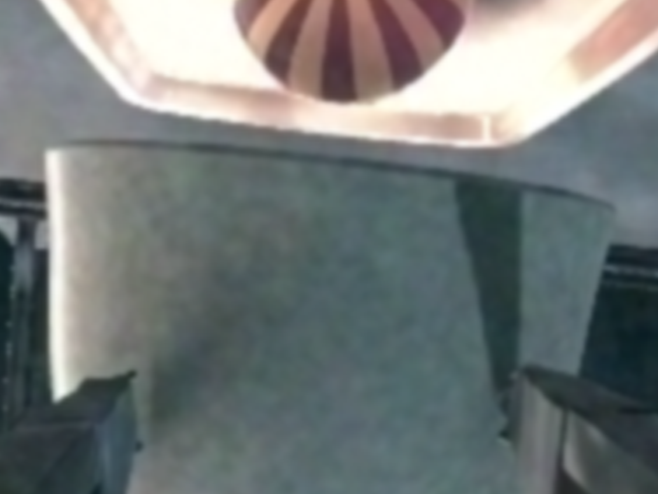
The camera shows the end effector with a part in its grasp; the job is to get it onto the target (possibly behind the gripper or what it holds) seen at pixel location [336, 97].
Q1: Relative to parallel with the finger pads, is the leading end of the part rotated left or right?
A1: Right

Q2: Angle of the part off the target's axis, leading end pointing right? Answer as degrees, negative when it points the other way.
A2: 0

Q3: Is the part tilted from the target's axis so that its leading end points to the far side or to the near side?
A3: Near side

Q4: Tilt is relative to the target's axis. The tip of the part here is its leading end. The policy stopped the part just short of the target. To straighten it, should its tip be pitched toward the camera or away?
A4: Its tip should be pitched away from the camera.

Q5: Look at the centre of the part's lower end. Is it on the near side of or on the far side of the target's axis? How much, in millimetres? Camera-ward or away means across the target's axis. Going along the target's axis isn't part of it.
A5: Unclear from this view: somewhere between 13.0 mm to the near side and 1.0 mm to the far side. A closer look or another angle would help.
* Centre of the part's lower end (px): (329, 181)
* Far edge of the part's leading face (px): (327, 197)
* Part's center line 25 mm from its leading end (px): (318, 292)
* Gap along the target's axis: 20.5 mm
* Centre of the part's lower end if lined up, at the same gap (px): (326, 186)
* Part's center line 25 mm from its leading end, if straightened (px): (317, 292)
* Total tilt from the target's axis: 4 degrees
